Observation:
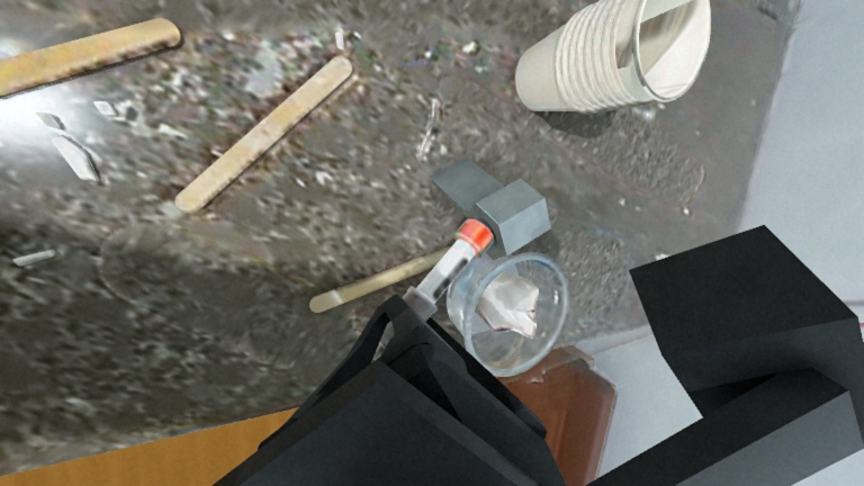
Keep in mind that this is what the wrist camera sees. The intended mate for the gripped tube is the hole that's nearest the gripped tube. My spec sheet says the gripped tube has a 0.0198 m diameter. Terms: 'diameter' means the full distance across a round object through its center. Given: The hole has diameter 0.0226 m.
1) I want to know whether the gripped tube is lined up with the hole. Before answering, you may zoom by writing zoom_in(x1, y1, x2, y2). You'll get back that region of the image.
zoom_in(320, 110, 530, 320)
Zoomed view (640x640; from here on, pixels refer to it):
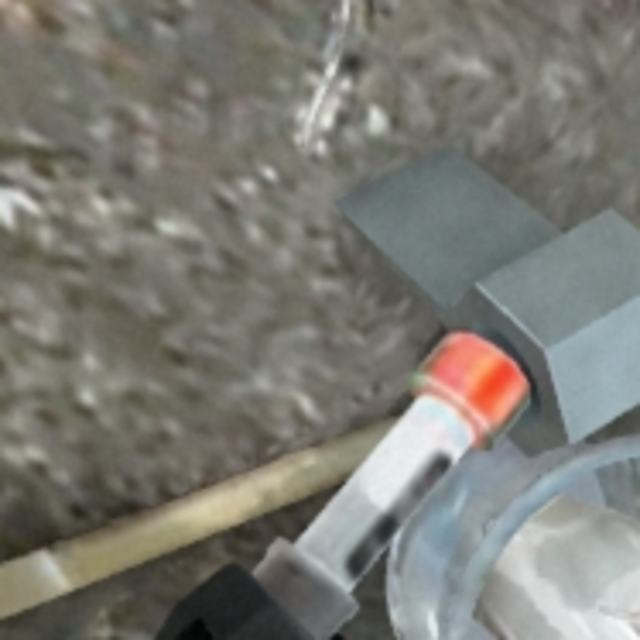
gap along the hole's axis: 4 mm
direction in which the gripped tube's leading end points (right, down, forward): [0.64, -0.73, 0.23]
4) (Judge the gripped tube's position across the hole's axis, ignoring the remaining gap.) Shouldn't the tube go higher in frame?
No
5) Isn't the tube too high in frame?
Yes
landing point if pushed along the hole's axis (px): [508, 354]
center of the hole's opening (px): [502, 375]
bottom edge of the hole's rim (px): [532, 426]
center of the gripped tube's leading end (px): [491, 364]
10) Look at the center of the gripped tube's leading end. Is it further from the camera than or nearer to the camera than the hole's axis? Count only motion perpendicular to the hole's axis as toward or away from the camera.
nearer
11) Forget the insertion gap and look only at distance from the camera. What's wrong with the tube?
Too close to the camera.
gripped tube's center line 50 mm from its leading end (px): [319, 571]
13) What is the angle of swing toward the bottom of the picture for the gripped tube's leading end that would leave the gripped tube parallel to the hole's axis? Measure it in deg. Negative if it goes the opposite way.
19
